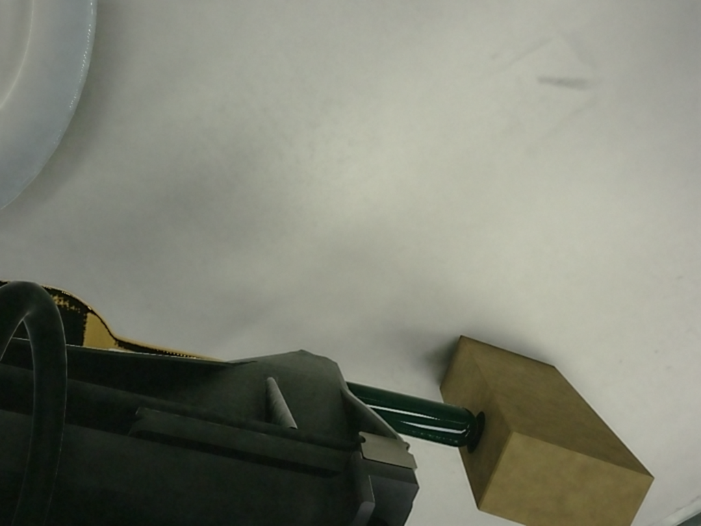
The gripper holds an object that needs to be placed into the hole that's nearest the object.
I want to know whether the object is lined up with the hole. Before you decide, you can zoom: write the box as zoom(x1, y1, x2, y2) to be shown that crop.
zoom(320, 326, 520, 526)
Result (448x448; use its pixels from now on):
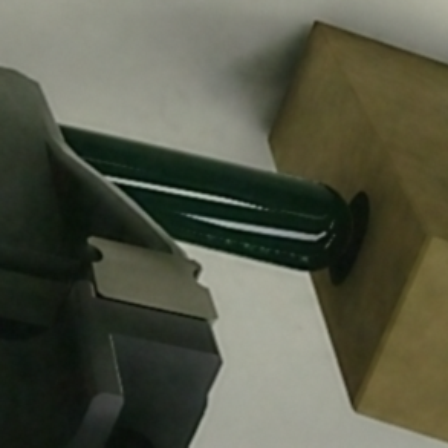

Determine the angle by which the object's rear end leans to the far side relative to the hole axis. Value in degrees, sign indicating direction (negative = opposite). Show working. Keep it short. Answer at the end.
If it were straight, the object would be seen about 70° from end-on
It's seen about 62° from end-on
Its rear end leans 70 - 62 = 8° to the near side, so its leading end points to the far side
Answer: -8

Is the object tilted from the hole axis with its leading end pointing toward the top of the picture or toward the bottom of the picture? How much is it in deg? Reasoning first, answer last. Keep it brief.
Leading end at [345, 235]
30 mm back along its center line: [170, 192]
If it were straight, that would be at [166, 176]
The difference has a component of 14.0 px toward the bottom of the picture
At about 6.66 px/mm, that's 14.0 / 6.66 = 2.1 mm
Its rear end leans asin(2.1 / 30) = 4° that way, so its leading end points toward the top of the picture
Answer: Up, 4°
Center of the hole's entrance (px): [348, 238]
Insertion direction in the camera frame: [0.95, 0.32, 0.04]
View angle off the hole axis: 70°
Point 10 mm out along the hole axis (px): [289, 218]
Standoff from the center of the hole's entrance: 0.6 mm
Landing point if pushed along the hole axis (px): [349, 236]
